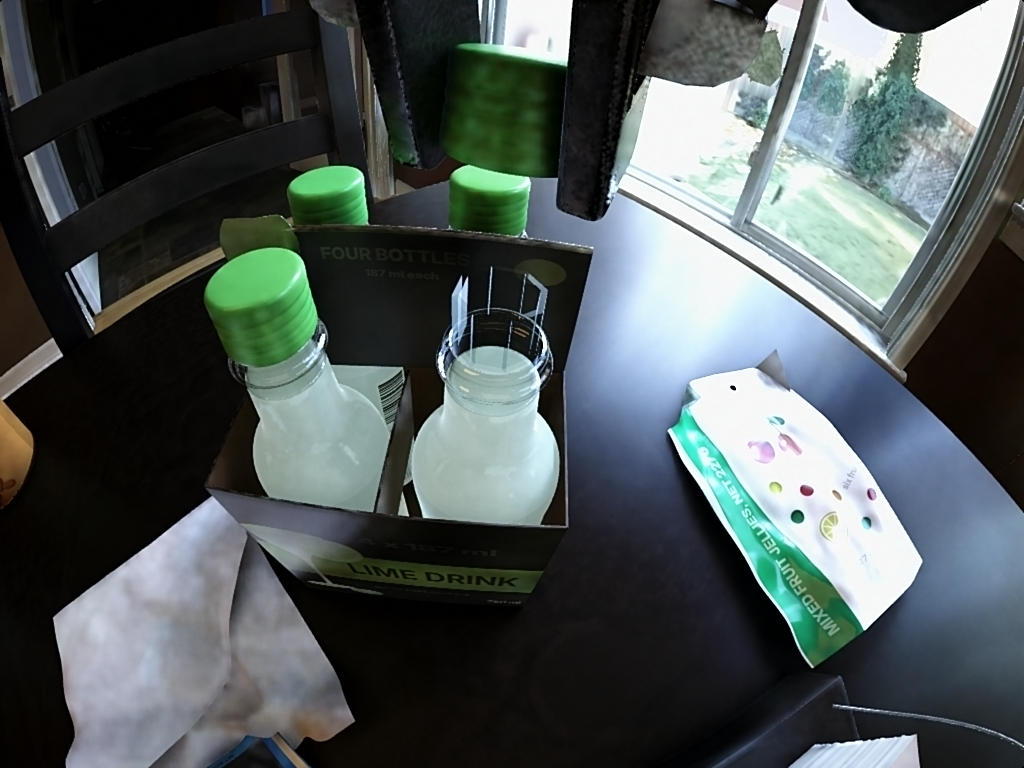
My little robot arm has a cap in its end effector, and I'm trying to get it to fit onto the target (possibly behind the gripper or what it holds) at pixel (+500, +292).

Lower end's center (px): (513, 151)
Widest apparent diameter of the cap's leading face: 150 px
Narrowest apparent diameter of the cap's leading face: 43 px
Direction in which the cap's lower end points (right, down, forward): [-0.16, 0.67, 0.73]
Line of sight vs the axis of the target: 53°
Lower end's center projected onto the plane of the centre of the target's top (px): (500, 291)
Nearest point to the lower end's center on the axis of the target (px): (513, 152)
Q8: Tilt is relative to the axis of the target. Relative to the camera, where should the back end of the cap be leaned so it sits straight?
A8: Toward the camera
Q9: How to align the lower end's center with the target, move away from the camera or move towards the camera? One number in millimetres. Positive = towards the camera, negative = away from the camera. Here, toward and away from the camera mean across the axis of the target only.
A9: 0.4
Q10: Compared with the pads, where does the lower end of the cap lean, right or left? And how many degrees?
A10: 0°
